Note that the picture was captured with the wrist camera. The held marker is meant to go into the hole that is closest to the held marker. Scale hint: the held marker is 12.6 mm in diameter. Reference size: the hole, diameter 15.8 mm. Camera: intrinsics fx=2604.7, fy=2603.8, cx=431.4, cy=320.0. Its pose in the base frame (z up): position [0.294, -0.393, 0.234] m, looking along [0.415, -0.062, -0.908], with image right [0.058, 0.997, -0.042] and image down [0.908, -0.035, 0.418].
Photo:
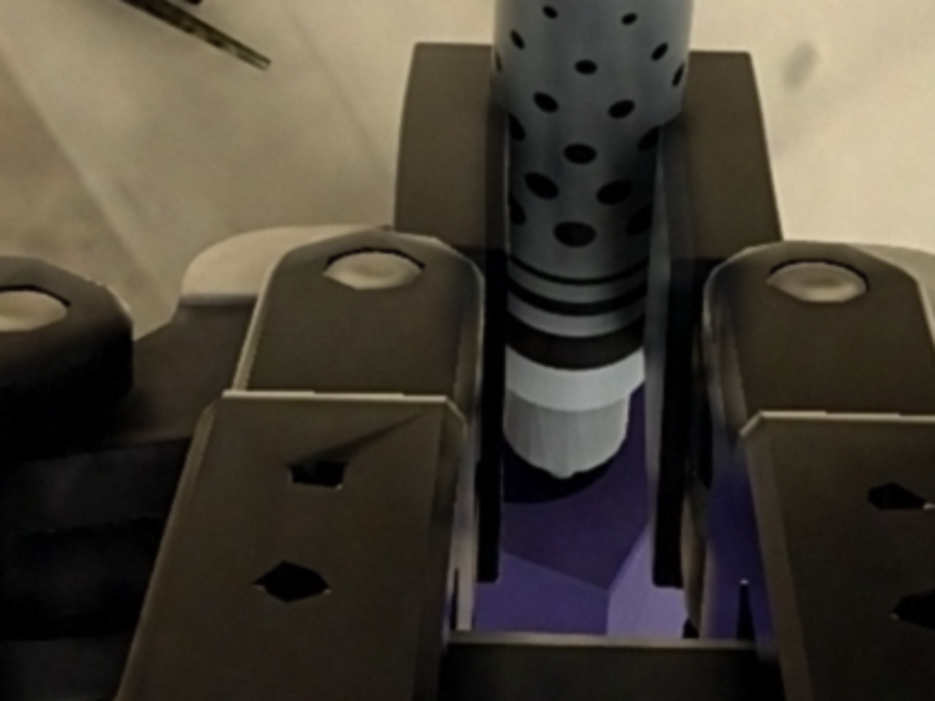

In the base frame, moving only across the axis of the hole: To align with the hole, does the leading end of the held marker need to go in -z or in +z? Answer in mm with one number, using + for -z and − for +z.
6.0
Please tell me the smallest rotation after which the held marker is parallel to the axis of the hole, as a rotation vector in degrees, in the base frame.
[-1, -10, 0]
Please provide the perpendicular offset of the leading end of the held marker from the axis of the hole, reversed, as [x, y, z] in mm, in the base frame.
[-2.1, -3.0, -6.0]
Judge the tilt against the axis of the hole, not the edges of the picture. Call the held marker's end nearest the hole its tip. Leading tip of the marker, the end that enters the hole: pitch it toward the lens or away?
Toward the lens
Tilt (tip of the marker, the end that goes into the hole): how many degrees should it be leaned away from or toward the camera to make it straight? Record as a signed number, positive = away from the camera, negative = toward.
-11°
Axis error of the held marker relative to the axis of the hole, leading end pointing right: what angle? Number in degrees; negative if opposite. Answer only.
0
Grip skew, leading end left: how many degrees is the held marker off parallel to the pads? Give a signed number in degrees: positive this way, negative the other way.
0
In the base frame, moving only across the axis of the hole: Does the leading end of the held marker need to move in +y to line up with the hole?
No
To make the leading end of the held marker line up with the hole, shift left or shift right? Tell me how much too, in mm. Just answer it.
Left, 3.3 mm
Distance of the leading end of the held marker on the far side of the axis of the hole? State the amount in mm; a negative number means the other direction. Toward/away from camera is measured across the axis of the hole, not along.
-6.2
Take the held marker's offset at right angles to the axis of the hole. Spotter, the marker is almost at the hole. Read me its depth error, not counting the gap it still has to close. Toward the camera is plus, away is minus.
+6.2 mm
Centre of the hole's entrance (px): (521, 433)
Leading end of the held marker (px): (561, 470)
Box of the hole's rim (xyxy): [423, 366, 618, 503]
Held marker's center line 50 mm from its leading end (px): (590, 22)
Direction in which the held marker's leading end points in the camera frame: [0.00, 0.61, 0.79]
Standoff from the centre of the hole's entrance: 2.3 mm
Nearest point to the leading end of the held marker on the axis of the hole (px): (522, 412)
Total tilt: 11°
